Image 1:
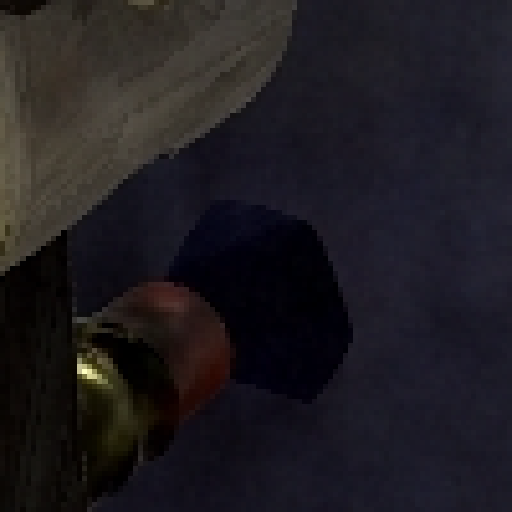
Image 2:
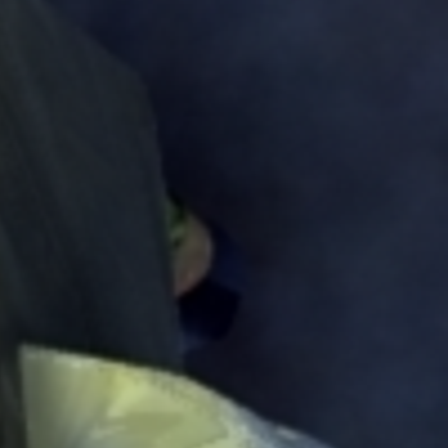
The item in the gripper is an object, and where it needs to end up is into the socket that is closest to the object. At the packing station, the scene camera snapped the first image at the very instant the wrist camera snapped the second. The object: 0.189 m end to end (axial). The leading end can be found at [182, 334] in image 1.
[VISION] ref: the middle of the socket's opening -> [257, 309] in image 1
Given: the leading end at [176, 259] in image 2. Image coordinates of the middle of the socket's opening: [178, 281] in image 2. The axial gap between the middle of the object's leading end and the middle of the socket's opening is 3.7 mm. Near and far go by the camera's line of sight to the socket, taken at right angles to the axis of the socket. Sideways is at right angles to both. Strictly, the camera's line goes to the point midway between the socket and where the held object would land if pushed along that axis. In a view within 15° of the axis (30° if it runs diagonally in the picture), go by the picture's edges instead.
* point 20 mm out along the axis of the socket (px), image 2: [59, 227]
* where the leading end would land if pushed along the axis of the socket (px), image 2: [196, 268]
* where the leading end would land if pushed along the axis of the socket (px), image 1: [231, 313]
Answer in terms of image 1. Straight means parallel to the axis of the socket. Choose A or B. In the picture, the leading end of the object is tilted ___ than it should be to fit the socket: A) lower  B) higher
B
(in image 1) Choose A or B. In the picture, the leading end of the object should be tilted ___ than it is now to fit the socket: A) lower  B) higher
A
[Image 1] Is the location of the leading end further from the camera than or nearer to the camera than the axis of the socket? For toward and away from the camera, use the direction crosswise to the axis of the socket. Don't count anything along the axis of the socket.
further
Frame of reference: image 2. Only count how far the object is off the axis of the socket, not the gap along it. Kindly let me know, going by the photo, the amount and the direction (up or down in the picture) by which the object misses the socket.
Up, 1.4 mm
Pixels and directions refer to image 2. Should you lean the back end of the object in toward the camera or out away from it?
toward
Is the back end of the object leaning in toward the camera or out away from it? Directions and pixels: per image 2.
away
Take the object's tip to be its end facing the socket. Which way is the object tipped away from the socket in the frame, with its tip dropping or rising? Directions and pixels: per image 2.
dropping
